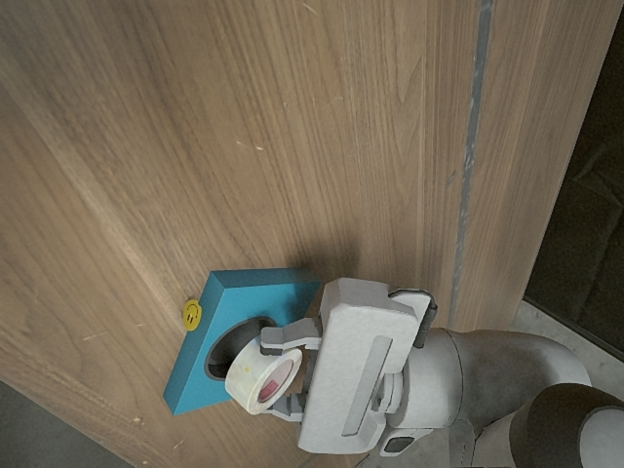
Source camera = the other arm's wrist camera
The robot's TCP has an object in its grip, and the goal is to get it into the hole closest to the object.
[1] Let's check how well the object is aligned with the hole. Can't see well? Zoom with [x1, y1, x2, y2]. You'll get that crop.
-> [170, 260, 320, 410]
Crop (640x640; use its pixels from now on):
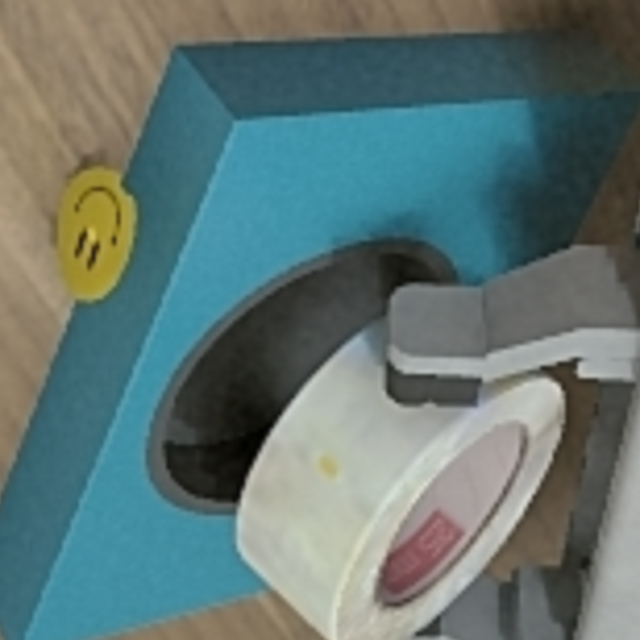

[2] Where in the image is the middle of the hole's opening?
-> (309, 381)

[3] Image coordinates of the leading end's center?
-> (354, 432)

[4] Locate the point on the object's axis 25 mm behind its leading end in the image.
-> (440, 508)

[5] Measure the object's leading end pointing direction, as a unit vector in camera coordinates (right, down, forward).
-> [-0.75, -0.47, 0.45]

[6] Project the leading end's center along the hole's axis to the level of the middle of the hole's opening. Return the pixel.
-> (314, 378)

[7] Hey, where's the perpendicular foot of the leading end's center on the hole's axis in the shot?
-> (349, 435)

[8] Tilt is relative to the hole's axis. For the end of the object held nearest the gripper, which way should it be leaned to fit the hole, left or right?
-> left

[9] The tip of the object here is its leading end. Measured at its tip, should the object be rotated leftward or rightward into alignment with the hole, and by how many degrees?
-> Rightward, 11°

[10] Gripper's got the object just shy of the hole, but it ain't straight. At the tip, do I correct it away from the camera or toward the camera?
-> Away

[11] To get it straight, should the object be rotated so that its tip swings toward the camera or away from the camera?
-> Away from the camera
